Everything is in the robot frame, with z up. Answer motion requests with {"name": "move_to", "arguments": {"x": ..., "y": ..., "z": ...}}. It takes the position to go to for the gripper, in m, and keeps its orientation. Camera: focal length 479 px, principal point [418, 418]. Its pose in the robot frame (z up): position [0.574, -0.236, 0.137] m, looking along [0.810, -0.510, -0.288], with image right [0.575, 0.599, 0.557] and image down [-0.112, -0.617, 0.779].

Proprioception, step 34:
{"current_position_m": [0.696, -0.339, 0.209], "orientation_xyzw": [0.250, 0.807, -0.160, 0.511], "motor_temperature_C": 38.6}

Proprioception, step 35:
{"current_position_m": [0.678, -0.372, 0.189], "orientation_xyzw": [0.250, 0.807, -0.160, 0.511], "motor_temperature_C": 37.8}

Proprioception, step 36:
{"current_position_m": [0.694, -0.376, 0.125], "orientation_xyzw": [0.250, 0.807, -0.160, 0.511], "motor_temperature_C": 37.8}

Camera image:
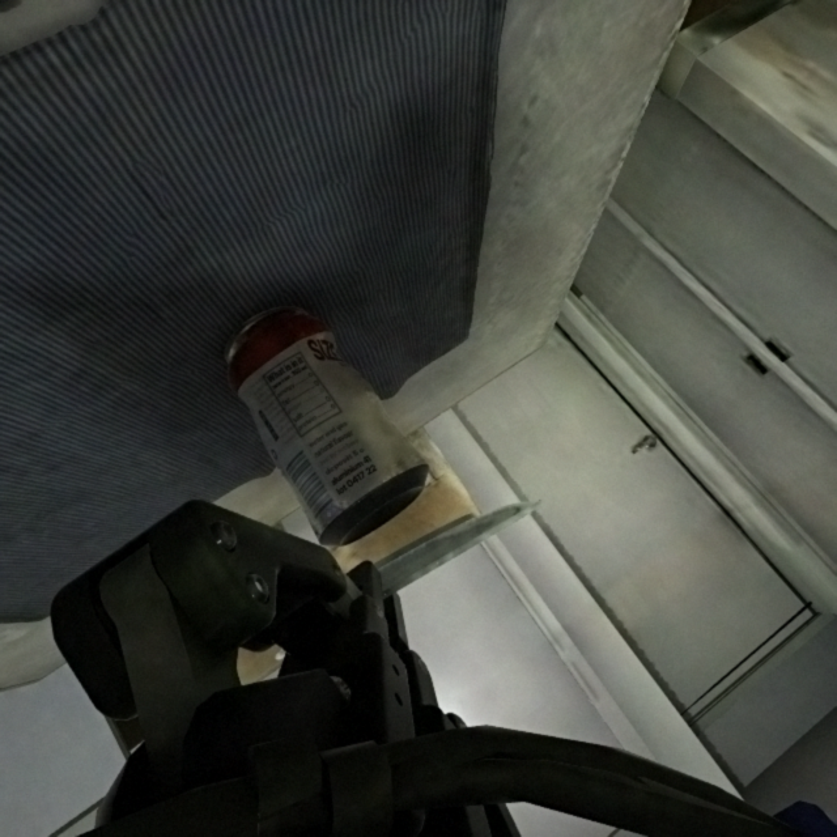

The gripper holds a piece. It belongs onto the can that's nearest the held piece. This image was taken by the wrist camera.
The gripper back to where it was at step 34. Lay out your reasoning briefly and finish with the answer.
Now at [0.694, -0.376, 0.125]
Move by [0.002, 0.037, 0.084]
x: 0.694 + 0.002 = 0.696
y: -0.376 + 0.037 = -0.339
z: 0.125 + 0.084 = 0.209
So: {"name": "move_to", "arguments": {"x": 0.696, "y": -0.339, "z": 0.209}}
